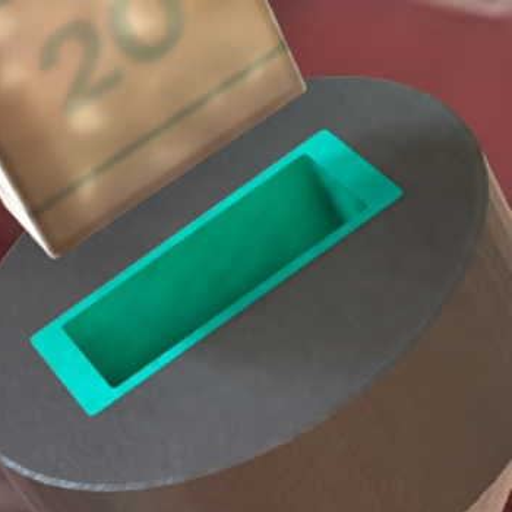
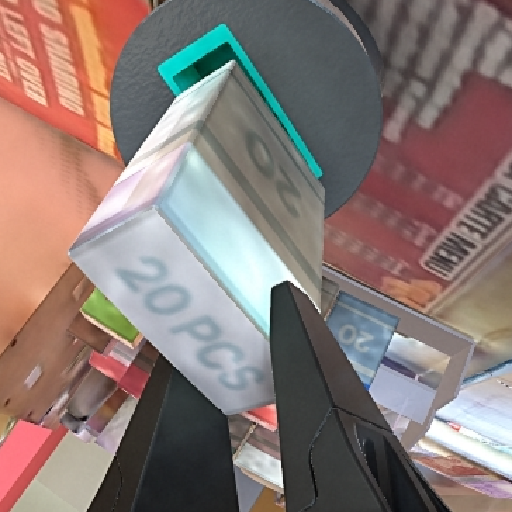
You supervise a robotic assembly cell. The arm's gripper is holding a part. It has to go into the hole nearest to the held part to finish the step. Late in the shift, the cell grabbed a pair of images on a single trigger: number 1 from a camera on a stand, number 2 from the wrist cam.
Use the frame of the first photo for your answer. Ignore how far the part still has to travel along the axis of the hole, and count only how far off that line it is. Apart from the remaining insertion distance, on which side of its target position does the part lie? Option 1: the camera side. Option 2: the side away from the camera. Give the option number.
2

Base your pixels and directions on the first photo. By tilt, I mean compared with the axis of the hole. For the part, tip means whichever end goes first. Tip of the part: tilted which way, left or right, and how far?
3° to the left

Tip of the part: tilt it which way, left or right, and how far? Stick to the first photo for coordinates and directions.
3° to the right

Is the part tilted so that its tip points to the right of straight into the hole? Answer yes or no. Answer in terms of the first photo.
no

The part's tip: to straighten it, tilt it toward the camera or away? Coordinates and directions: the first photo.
Toward, by 2°.

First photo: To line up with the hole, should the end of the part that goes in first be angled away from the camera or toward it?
toward
